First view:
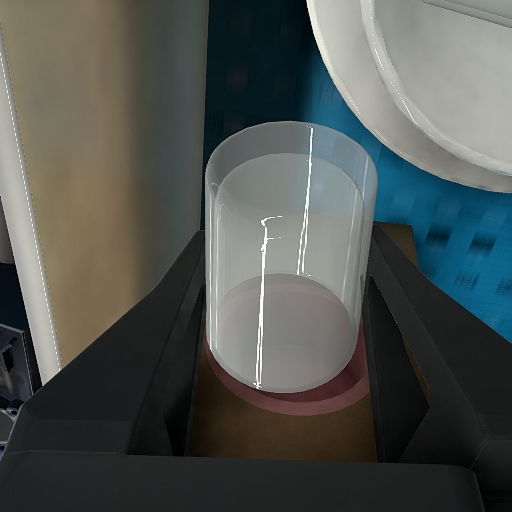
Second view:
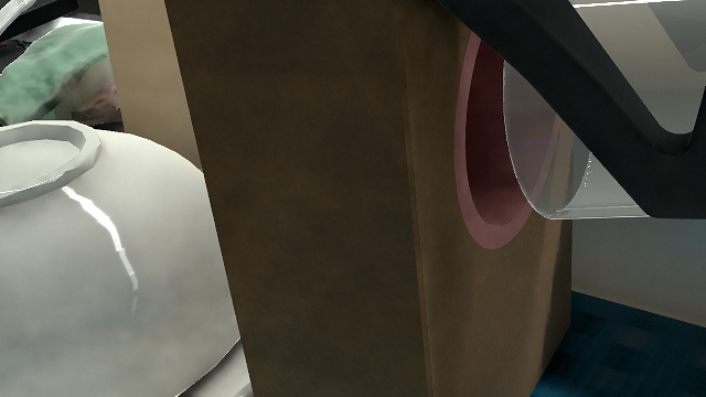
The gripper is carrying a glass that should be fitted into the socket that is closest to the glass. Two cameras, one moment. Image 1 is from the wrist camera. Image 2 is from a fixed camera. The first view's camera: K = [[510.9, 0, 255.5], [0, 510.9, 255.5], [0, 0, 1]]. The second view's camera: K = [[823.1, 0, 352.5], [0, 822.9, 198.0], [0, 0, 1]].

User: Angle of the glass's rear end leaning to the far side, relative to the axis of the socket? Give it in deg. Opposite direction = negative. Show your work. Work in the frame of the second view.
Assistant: If it were straight, the glass would be seen about 72° from end-on
It's seen about 68° from end-on
Its rear end leans 72 - 68 = 4° to the near side, so its leading end points to the far side
Final answer: -4

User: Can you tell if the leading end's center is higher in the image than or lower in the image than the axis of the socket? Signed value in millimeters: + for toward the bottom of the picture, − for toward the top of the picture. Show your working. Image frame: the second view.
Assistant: Leading end at (553, 97), socket at (518, 103)
Gap along the axis ≈ 5.4 mm
Pushed straight in, it lands at (527, 94)
Its miss has a component of 10.2 px toward the top of the picture
Scale that way ≈ 5.15 px/mm
Offset = 10.2 / 5.15 = 2.0 mm
Final answer: -2.0

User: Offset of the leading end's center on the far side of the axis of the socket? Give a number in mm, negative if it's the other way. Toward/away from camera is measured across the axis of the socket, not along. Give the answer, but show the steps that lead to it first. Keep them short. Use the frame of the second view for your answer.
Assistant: The second view: leading end at (553, 97), socket at (518, 103)
The first view: leading end at (281, 326), socket at (295, 340)
Let g be the gap along the axis, d the offset away from the second view's camera, and s the offset downward in the second view
s ≈ -2.0 mm
In the second view it looks 6.5 mm out along the axis: 0.94 g + 0.34 d = 6.5
In the first view it looks -4.7 mm across the axis (right is positive): -0.9 d + 0.44 s = -4.7
Solving: g = 5.4 mm, d = 4.2 mm
Final answer: 4.2
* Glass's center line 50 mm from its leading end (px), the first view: (289, 206)
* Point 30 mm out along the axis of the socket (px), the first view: (302, 266)
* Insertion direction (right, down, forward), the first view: [-0.03, 0.81, 0.59]
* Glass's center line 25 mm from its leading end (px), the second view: (688, 89)
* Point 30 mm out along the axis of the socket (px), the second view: (680, 122)
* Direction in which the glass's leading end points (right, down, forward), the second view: [-0.81, -0.02, 0.58]
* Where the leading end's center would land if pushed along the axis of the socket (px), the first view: (280, 338)
